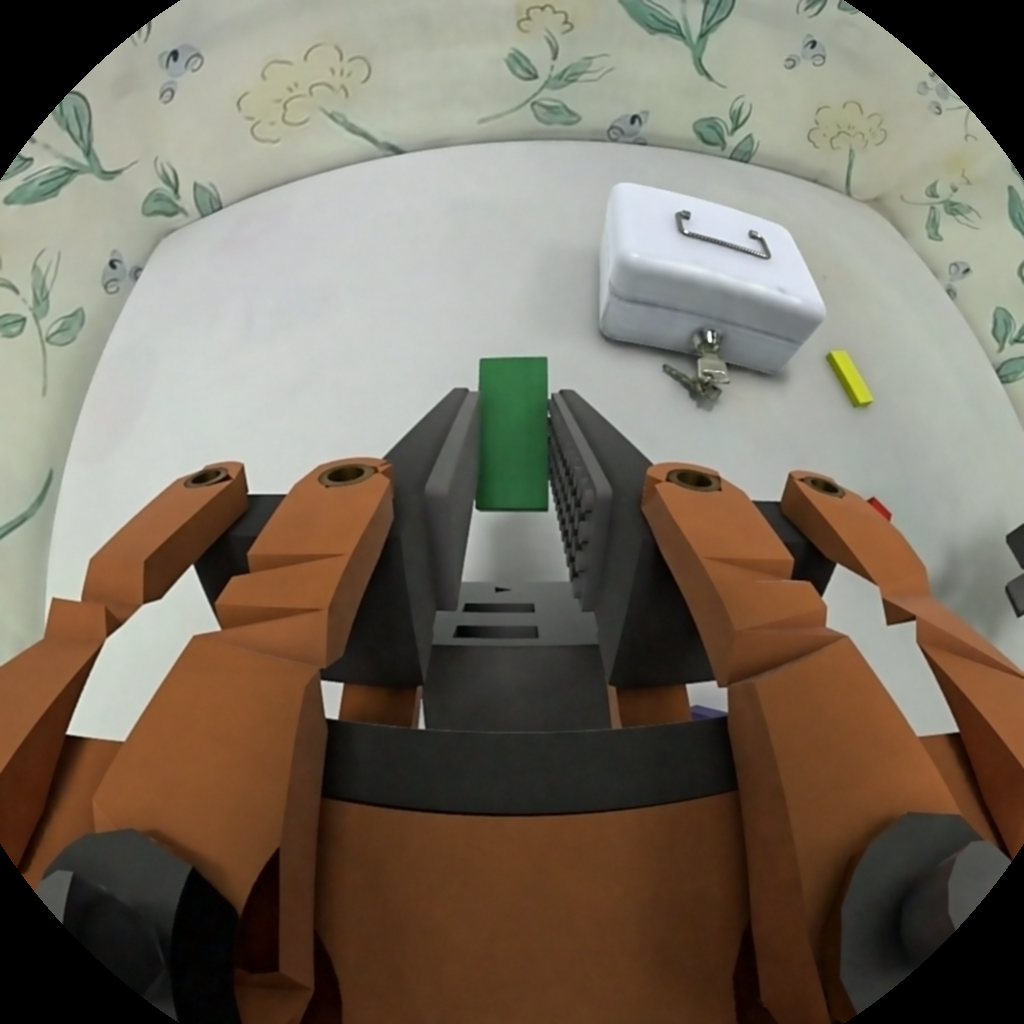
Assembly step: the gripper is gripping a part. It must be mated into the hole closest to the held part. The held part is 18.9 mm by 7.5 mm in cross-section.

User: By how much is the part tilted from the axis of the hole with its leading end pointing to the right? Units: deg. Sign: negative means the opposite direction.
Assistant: -1
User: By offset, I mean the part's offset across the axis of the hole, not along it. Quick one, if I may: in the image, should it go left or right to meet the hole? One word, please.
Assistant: left
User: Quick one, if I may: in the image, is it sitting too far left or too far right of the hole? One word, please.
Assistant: right
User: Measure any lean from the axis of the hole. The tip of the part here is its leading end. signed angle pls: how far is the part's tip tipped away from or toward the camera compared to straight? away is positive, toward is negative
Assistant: -11°
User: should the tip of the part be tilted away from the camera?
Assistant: yes
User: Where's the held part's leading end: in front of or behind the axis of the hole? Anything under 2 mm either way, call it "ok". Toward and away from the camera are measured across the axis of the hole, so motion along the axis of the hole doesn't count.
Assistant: ok
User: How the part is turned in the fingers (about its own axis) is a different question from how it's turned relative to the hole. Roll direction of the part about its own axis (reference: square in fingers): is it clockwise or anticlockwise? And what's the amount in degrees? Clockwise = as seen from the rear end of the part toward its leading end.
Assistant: 6° clockwise
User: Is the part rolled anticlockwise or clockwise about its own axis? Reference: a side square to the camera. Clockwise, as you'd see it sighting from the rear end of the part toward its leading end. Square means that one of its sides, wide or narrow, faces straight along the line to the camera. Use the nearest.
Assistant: Clockwise
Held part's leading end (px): (512, 510)
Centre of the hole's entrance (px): (498, 607)
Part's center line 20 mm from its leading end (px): (513, 437)
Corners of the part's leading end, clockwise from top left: (474, 509), (548, 509), (548, 512), (479, 512)
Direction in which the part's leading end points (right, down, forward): [-0.01, 1.00, -0.10]
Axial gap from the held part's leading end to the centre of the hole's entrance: 26.6 mm
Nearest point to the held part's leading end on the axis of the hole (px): (498, 510)
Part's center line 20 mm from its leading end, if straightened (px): (512, 434)
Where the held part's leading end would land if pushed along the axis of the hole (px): (512, 607)
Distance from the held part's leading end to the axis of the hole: 3.8 mm
